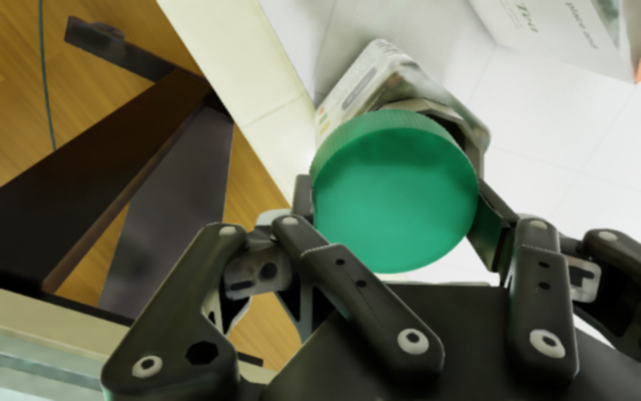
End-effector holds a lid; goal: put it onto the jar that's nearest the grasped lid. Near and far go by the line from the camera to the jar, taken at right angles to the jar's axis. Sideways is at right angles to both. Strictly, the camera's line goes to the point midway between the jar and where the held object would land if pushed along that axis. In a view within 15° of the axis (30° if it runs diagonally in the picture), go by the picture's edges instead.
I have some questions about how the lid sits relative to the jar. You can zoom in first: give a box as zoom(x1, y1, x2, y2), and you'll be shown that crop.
zoom(220, 0, 540, 320)
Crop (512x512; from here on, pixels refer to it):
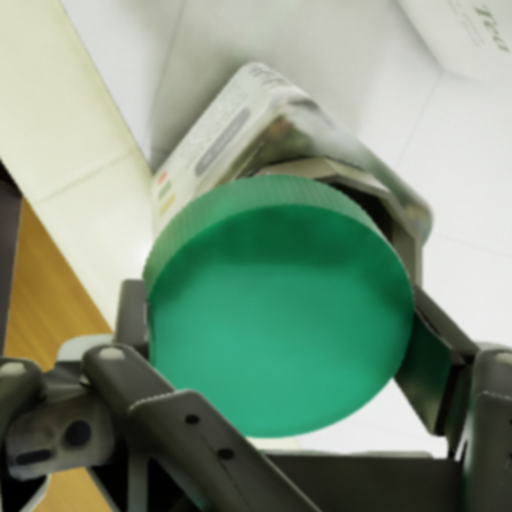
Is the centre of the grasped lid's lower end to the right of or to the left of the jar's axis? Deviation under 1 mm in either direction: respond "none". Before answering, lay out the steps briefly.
Leading end at (263, 295), jar at (316, 283)
Gap along the axis ≈ 4.7 mm
Pushed straight on, it lands at (260, 287)
Its miss has a component of 51.8 px to the left
Scale that way ≈ 3.72 px/mm
Offset = 51.8 / 3.72 = 13.9 mm
Answer: left
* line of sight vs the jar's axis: 29°
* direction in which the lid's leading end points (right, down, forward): [-0.03, -0.50, 0.87]
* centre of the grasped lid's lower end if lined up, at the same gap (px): (320, 290)
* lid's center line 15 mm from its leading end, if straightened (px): (274, 322)
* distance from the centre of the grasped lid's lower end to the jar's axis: 15.2 mm
